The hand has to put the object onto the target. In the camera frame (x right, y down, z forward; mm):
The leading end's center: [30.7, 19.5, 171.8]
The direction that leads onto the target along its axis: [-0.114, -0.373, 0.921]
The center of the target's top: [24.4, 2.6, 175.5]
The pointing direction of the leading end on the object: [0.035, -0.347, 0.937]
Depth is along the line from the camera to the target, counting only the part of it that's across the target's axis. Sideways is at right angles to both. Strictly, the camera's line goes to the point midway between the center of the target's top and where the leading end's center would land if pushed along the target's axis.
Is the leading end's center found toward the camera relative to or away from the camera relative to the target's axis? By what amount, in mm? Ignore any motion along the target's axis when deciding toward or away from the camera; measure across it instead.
Away, 14.9 mm
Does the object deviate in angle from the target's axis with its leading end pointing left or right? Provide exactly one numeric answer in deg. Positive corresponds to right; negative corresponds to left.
+6
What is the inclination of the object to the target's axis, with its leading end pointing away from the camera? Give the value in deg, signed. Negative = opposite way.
+6
